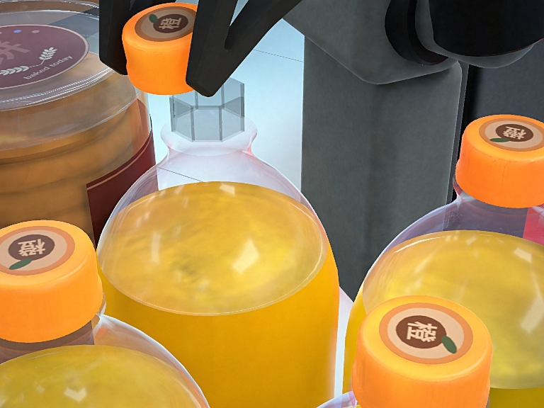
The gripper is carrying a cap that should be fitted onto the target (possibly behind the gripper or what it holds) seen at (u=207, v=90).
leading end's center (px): (176, 66)
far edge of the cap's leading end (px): (174, 41)
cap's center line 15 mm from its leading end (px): (168, 27)
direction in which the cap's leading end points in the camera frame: [0.10, 0.74, 0.67]
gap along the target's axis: 7.3 mm
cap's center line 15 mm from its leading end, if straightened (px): (173, 23)
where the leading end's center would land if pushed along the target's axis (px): (177, 87)
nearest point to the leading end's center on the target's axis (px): (206, 70)

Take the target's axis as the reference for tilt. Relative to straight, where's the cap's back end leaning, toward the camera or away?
It's leaning toward the camera.

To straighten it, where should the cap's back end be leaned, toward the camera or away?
It should be leaned away from the camera.

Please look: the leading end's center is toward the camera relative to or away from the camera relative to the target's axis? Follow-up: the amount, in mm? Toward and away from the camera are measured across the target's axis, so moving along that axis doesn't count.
away, 3.4 mm

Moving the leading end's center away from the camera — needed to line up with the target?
no

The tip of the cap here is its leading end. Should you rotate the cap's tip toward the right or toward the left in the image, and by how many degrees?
Toward the left, 7°

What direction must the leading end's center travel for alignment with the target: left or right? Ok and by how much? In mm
right, 9.9 mm

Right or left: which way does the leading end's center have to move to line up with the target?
right
